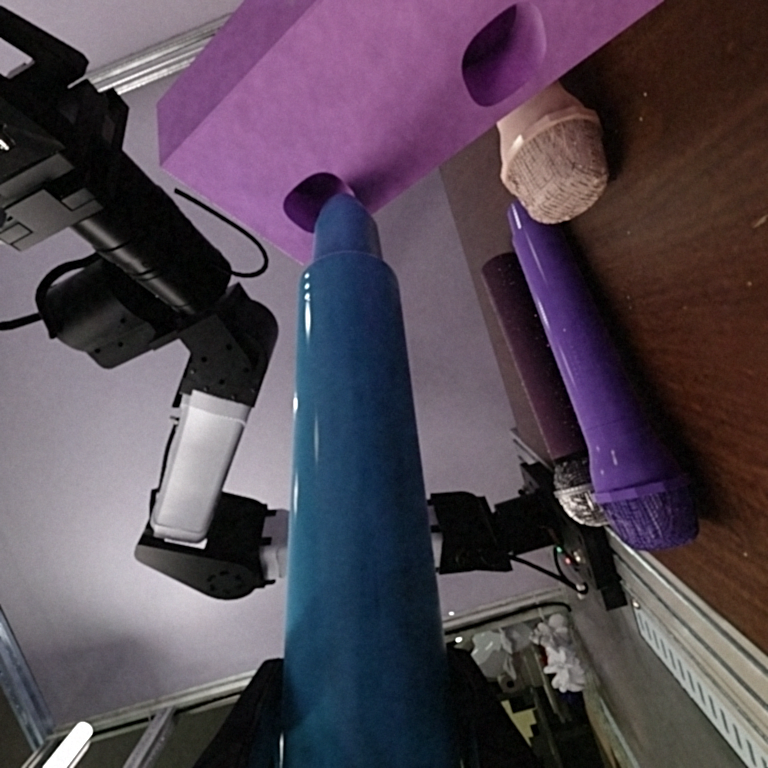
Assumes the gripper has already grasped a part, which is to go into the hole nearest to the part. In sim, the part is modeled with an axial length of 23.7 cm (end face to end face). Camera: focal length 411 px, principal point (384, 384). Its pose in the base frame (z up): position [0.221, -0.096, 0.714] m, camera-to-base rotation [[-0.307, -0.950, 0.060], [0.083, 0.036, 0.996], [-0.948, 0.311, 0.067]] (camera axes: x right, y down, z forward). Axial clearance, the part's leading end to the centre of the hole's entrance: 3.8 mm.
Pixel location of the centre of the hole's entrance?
(320, 205)
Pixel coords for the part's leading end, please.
(346, 212)
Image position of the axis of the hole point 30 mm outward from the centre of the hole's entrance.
(337, 268)
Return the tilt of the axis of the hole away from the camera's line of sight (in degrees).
41
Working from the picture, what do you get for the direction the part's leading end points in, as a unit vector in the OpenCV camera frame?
[-0.07, -0.88, 0.47]
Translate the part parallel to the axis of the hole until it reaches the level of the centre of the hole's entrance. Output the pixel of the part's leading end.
(343, 205)
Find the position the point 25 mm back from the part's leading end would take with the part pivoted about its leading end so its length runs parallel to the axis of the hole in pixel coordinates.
(362, 264)
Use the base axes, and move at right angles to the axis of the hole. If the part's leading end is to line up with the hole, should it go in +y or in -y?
-y
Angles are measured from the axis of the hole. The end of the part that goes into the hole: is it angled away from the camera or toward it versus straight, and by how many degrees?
Away from the camera, 5°
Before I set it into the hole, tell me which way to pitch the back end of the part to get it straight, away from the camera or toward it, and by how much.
Away from the camera by 5°
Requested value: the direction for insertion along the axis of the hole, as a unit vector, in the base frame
[0.94, 0.35, 0.00]
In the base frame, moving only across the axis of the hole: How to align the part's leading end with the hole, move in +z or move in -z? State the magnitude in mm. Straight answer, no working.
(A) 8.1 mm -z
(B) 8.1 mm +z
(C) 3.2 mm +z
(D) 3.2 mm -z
B
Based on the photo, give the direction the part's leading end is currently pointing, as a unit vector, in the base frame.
[0.89, 0.43, -0.17]
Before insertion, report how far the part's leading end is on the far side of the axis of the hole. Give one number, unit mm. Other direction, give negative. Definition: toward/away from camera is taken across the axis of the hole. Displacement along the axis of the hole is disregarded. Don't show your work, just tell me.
3.0
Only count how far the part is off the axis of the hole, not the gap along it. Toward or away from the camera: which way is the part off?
Away from the camera
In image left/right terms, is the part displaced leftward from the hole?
No
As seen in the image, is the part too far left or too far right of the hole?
Too far right
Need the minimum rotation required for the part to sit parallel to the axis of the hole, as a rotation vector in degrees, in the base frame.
[3, -9, -5]
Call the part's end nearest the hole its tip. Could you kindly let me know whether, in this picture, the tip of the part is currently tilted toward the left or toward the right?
The tip is tilted toward the right.
